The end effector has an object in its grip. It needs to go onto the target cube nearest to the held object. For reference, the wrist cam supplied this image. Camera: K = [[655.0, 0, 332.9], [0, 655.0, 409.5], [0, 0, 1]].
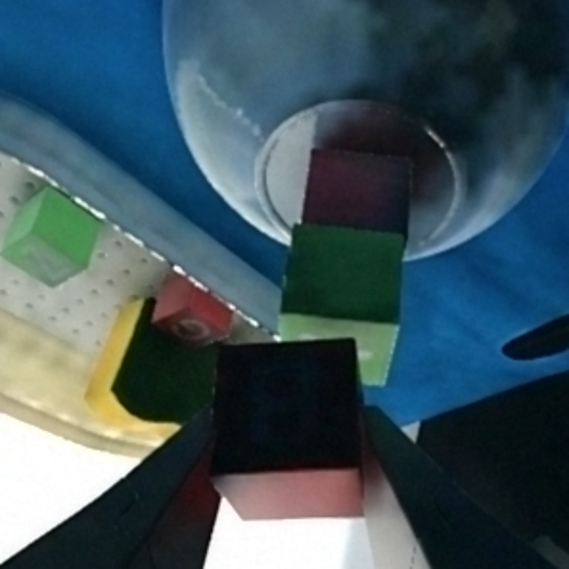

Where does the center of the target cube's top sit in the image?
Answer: (335, 352)

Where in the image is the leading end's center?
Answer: (296, 375)

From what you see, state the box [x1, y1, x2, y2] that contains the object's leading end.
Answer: [216, 335, 365, 408]

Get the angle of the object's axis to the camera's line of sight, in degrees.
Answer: 59

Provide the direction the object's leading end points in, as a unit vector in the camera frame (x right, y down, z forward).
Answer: [0.00, -0.89, 0.46]

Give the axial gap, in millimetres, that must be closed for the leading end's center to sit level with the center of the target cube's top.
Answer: 16 mm

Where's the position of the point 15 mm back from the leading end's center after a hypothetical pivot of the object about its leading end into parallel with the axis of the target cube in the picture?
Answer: (288, 434)

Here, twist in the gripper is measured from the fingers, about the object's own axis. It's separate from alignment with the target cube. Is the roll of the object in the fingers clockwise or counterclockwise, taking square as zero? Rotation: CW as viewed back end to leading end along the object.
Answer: counterclockwise

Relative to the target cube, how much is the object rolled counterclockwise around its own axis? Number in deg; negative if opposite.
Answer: 9

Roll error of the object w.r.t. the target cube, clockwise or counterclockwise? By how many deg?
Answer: 9 degrees counterclockwise

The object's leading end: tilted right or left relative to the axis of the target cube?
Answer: left

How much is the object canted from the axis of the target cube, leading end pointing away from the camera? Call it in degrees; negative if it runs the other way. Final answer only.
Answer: 1

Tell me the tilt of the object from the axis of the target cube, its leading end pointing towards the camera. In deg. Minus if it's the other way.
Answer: -1

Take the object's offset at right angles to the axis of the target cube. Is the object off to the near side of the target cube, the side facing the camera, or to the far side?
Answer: near

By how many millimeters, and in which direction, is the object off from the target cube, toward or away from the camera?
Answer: 14 mm toward the camera

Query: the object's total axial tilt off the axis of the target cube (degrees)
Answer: 5
